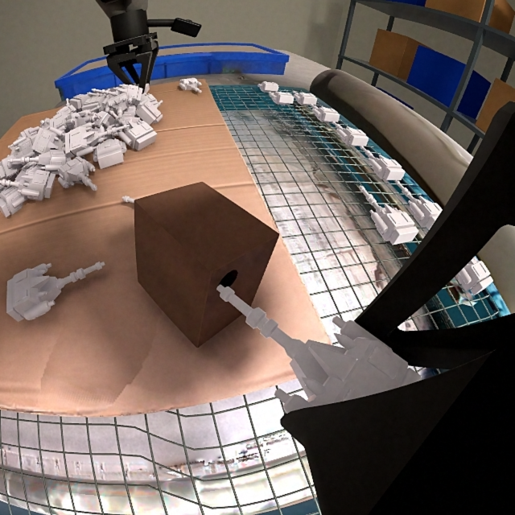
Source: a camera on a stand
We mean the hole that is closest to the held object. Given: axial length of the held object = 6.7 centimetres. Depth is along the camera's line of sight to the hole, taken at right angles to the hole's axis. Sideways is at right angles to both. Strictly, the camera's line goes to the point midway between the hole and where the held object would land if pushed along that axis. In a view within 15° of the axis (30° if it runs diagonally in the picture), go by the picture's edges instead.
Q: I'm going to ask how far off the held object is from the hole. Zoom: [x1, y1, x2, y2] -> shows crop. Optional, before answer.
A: [170, 260, 320, 410]
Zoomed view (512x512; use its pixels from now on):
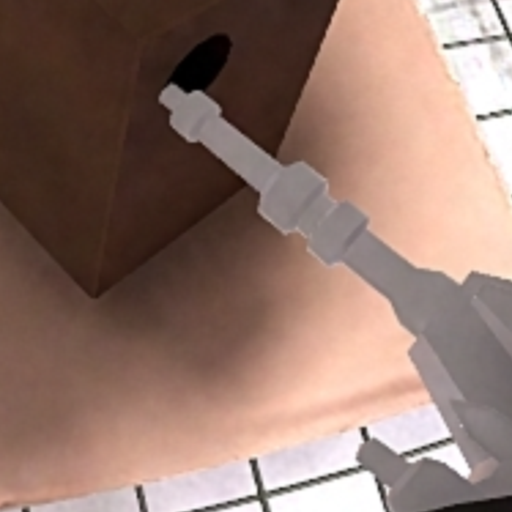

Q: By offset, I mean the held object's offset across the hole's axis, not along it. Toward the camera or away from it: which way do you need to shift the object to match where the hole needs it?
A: Away

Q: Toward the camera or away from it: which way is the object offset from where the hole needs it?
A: Toward

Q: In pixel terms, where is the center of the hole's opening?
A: (197, 72)

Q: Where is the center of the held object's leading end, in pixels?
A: (167, 92)

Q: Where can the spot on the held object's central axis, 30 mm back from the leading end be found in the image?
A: (416, 294)

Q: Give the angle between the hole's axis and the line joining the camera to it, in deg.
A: 67°

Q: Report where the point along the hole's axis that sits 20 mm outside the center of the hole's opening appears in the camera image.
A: (344, 198)

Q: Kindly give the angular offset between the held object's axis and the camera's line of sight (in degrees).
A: 67°

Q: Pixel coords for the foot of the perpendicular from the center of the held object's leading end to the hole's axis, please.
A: (207, 82)

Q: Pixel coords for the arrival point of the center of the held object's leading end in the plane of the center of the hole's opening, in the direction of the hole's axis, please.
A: (156, 82)
